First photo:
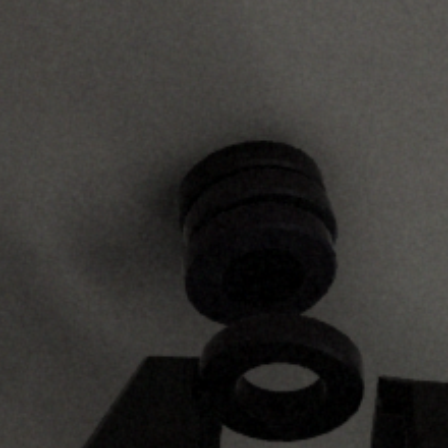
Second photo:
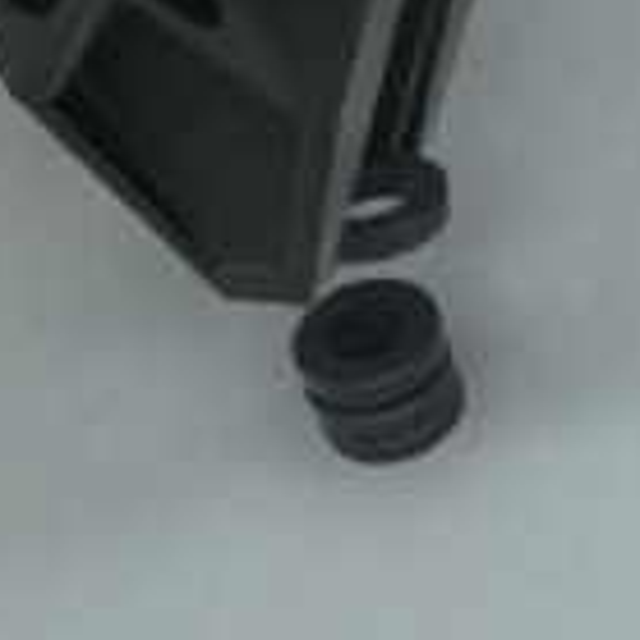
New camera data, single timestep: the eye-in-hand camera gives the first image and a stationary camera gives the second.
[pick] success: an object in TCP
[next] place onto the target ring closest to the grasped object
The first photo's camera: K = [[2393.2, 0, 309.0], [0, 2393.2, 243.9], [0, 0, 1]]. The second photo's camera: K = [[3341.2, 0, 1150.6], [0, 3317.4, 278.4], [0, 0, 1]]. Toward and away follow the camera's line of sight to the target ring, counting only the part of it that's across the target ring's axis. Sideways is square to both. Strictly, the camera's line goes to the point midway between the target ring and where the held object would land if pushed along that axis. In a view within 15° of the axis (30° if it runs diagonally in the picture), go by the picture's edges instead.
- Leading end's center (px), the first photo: [281, 364]
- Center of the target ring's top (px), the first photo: [262, 279]
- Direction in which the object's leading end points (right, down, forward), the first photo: [0.01, -0.74, 0.68]
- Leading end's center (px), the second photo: [375, 221]
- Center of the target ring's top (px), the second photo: [364, 329]
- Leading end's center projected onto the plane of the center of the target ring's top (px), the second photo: [416, 326]
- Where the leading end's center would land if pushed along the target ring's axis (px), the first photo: [253, 243]
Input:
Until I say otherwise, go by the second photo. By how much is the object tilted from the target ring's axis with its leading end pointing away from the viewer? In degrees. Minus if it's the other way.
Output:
-10
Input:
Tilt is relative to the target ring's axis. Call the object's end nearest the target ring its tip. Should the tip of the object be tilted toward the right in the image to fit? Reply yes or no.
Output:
yes
